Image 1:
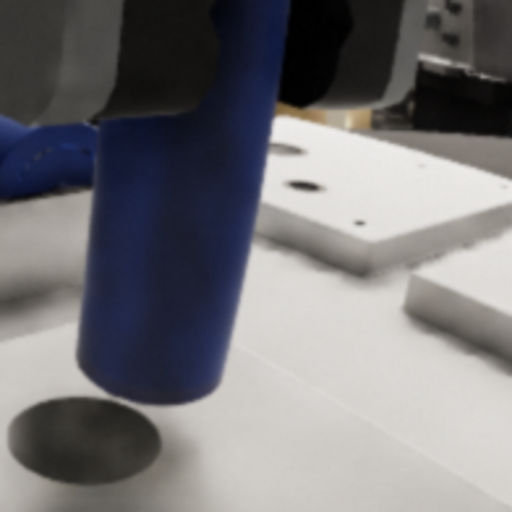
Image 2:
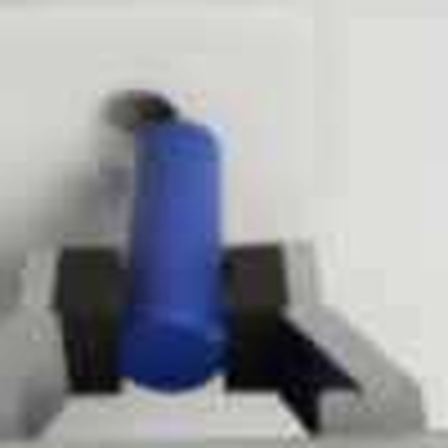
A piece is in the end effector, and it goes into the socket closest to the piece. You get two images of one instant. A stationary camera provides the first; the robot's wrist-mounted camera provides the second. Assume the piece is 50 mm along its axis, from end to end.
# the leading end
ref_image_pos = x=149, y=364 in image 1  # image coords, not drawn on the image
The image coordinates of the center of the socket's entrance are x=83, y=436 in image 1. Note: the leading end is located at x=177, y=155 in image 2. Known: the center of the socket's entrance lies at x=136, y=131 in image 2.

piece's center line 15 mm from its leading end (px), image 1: x=170, y=237
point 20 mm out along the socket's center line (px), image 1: x=92, y=263
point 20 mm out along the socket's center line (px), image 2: x=130, y=189
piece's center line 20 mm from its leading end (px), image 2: x=174, y=227
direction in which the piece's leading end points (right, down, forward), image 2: [0.05, -0.54, 0.84]
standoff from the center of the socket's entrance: 7.3 mm
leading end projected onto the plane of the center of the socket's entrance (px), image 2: x=178, y=135
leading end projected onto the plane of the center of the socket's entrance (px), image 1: x=143, y=420
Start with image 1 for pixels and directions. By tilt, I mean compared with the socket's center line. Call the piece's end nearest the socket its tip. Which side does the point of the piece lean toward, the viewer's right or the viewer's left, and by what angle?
The viewer's left, 4°
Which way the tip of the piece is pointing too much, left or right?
It points too much to the left.
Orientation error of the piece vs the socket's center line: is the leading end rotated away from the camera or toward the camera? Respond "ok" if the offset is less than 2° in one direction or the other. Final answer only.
away
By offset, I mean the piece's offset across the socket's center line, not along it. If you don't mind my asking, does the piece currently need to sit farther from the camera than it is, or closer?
closer
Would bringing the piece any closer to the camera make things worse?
No
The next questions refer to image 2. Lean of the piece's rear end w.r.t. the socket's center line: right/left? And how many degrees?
right, 1°
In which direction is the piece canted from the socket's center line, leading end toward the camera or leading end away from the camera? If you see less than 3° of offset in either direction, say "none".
toward
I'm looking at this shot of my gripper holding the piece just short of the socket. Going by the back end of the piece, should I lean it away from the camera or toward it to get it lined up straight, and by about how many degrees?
Toward the camera, 6°
